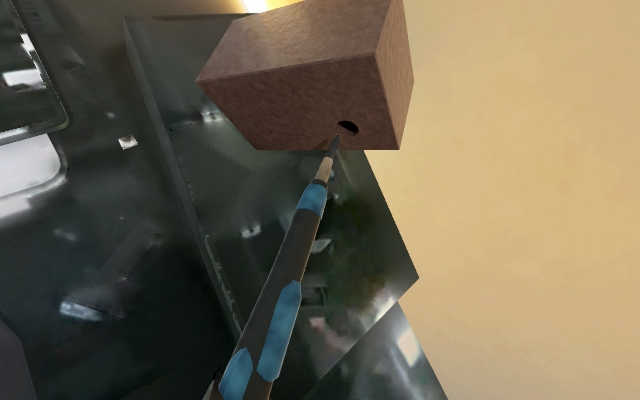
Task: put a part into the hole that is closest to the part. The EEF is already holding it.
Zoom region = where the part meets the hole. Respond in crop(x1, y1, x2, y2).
crop(270, 90, 390, 210)
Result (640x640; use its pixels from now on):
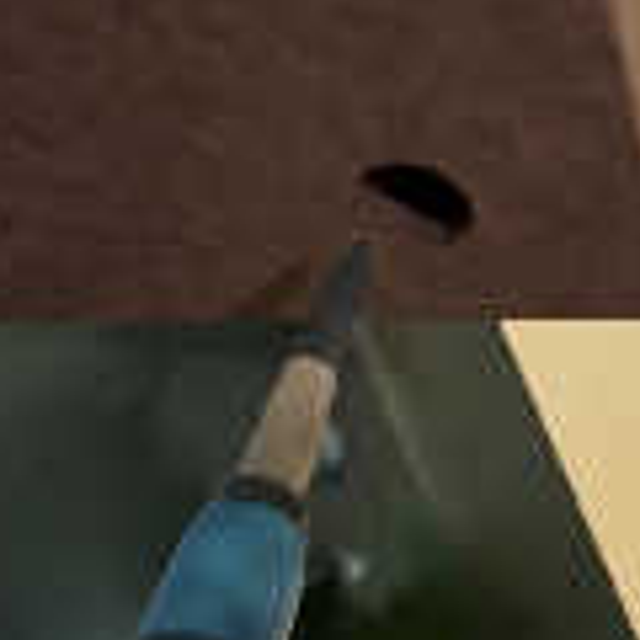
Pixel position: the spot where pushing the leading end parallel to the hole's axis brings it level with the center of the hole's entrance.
(374, 194)
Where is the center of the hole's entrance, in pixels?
(412, 206)
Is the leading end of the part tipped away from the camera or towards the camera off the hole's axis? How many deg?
Away, 6 deg
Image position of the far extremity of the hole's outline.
(399, 242)
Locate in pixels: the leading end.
(358, 242)
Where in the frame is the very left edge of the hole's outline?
(352, 186)
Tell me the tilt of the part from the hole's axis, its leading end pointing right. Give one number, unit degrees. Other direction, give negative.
1
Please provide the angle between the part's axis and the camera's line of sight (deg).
48 deg
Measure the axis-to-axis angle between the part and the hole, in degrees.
6 deg
